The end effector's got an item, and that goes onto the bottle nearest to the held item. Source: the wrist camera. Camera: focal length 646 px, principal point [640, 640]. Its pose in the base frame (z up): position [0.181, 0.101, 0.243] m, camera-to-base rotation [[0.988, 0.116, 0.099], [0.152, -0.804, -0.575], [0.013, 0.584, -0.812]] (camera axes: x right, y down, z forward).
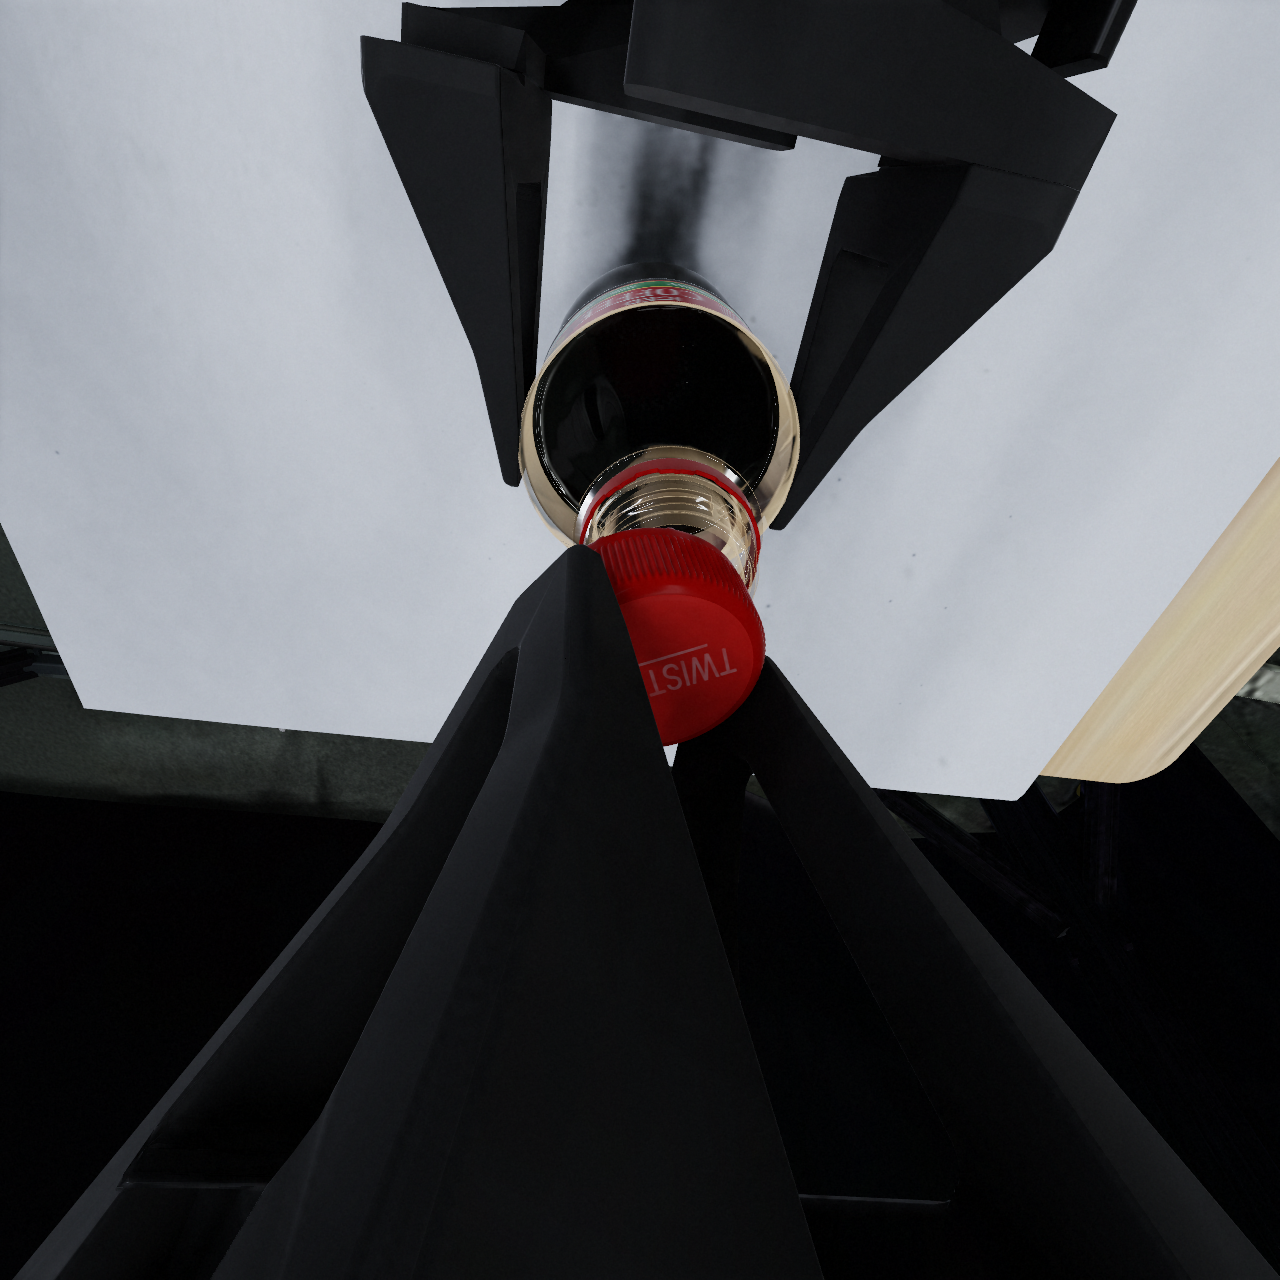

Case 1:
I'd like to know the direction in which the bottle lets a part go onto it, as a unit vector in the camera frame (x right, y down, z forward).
[-0.01, -0.58, 0.81]
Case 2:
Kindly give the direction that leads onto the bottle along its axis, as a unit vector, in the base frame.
[0.00, 0.00, -1.00]
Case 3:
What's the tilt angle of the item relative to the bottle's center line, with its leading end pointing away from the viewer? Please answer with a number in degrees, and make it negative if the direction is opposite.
-3
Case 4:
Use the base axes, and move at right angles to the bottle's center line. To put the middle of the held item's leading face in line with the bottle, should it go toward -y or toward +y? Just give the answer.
+y
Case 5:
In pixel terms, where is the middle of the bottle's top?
[673, 591]
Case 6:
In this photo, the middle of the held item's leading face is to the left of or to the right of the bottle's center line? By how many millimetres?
Left, 5 mm
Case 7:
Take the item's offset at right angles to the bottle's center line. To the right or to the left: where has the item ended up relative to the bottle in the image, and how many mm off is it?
To the left, 5 mm
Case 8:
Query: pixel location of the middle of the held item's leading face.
[642, 619]
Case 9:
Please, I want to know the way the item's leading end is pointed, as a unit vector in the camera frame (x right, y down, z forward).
[-0.16, -0.61, 0.78]
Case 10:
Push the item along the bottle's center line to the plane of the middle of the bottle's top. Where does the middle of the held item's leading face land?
[641, 593]
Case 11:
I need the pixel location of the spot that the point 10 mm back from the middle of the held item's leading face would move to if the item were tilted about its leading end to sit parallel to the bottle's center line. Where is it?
[643, 662]
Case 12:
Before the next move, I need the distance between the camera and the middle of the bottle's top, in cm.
9.8 cm
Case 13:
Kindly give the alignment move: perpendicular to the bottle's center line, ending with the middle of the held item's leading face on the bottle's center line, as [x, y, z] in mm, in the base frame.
[4.7, 1.0, 0.0]
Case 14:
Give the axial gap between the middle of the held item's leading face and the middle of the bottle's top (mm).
7 mm
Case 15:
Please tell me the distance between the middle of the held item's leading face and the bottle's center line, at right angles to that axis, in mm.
5 mm
